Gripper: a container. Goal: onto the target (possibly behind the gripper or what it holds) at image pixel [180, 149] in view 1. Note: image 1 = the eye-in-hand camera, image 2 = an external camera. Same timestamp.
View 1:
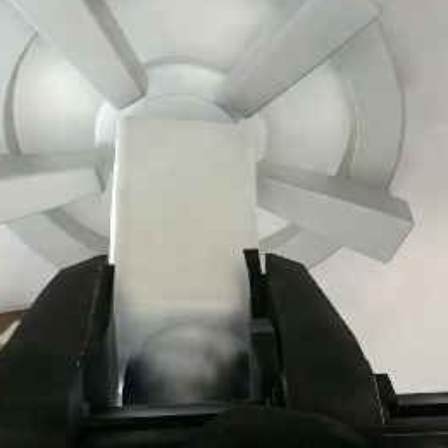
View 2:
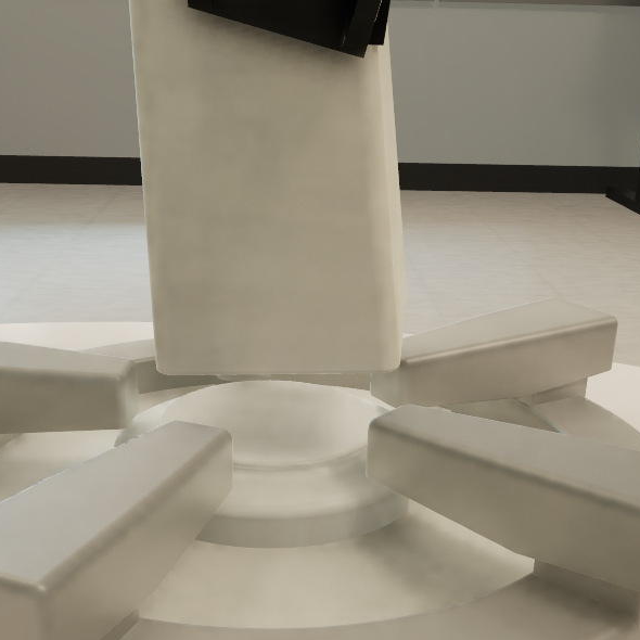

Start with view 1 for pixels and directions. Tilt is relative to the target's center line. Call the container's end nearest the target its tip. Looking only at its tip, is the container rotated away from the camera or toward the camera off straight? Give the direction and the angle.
Toward the camera, 4°
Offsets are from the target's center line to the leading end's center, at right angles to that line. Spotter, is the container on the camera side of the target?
Yes
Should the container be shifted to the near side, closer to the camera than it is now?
No
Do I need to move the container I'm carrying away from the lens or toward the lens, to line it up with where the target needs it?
I need to move it away from the lens.
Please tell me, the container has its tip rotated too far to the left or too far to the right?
Too far to the left.
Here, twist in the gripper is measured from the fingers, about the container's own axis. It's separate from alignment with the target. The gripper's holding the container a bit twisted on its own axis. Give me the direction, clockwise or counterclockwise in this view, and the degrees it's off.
Clockwise, 7°
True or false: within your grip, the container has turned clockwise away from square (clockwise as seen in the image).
True
